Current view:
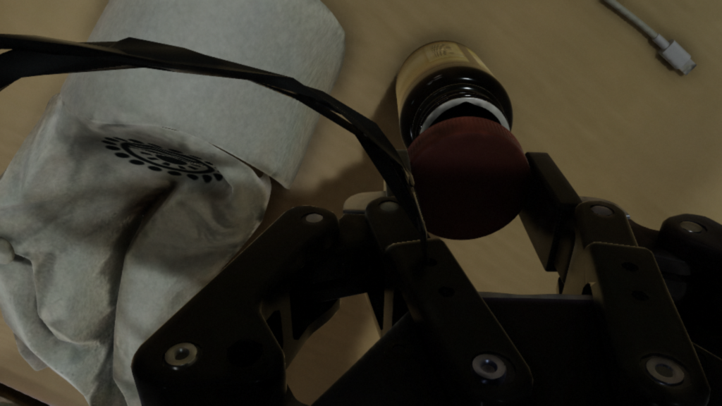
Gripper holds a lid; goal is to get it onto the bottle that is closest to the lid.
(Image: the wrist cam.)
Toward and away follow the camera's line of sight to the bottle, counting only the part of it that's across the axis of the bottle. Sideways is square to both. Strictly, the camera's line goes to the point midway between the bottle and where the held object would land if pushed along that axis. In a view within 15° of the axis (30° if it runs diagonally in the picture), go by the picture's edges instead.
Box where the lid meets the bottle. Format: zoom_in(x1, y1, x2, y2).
zoom_in(350, 40, 540, 230)
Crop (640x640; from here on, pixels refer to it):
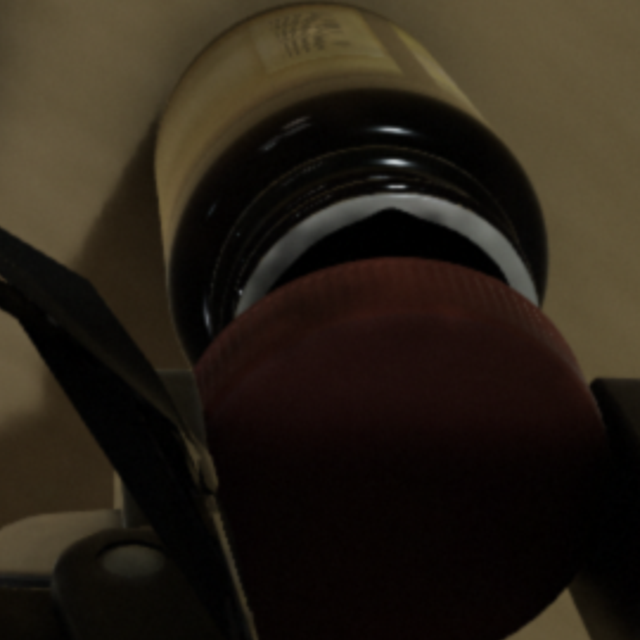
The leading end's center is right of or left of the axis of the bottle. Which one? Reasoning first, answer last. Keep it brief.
Leading end at (376, 448), bottle at (384, 346)
Gap along the axis ≈ 28.1 mm
Pushed straight on, it lands at (341, 347)
Its miss has a component of 41.0 px left
Scale that way ≈ 9.02 px/mm
Offset = 41.0 / 9.02 = 4.5 mm
So: Left
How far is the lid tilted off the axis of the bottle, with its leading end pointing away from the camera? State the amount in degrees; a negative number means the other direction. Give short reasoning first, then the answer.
If it were straight, the lid would be seen about 25° from end-on
It's seen about 32° from end-on
Its tail end leans 32 - 25 = 7° away from the camera, so its leading end points towards the camera
So: -7
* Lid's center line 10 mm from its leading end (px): (391, 502)
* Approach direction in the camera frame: [0.03, -0.46, 0.89]
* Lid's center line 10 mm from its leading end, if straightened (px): (391, 491)
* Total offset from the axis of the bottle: 4.9 mm
